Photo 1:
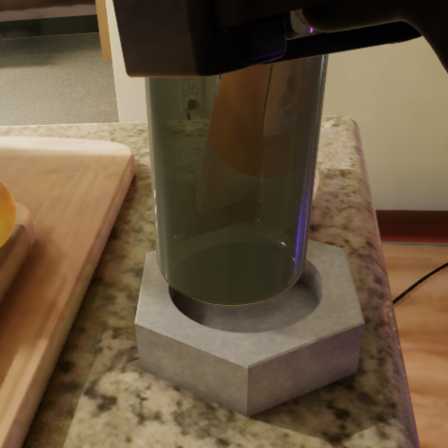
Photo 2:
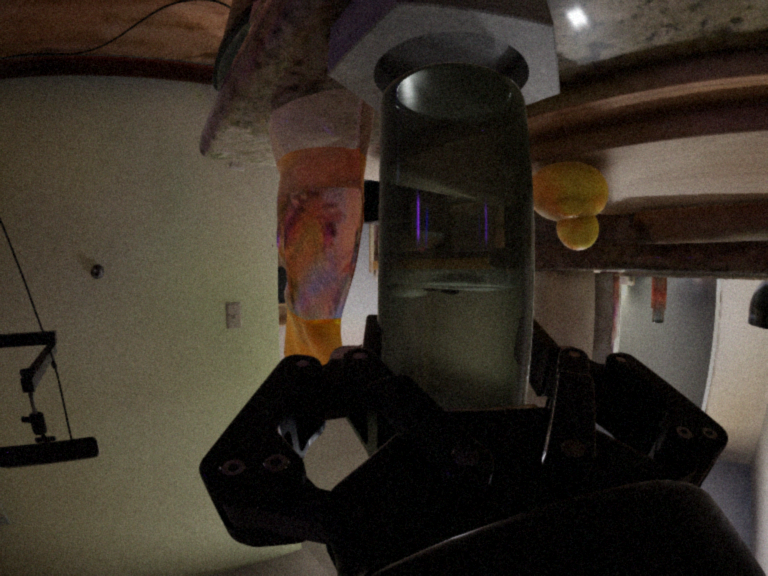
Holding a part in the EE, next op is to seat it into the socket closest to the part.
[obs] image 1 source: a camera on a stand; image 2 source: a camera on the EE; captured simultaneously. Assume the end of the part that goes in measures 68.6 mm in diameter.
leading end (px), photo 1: (229, 268)
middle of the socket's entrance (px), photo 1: (244, 283)
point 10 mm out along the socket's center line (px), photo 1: (244, 265)
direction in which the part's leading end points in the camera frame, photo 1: [0.11, 0.78, 0.62]
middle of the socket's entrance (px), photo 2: (451, 78)
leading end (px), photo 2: (452, 94)
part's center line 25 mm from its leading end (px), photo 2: (454, 140)
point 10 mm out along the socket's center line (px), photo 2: (453, 96)
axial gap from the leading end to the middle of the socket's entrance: 3.7 mm
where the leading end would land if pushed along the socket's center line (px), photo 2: (451, 88)
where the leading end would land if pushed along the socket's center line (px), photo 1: (229, 274)
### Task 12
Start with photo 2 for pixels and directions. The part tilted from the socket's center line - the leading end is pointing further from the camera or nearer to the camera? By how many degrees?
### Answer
0.6° further
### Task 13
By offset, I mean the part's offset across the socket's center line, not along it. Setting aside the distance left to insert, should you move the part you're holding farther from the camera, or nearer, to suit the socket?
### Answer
Nearer
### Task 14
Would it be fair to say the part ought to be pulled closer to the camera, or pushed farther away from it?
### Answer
pulled
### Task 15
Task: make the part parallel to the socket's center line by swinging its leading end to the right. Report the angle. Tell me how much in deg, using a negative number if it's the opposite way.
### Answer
-0.7
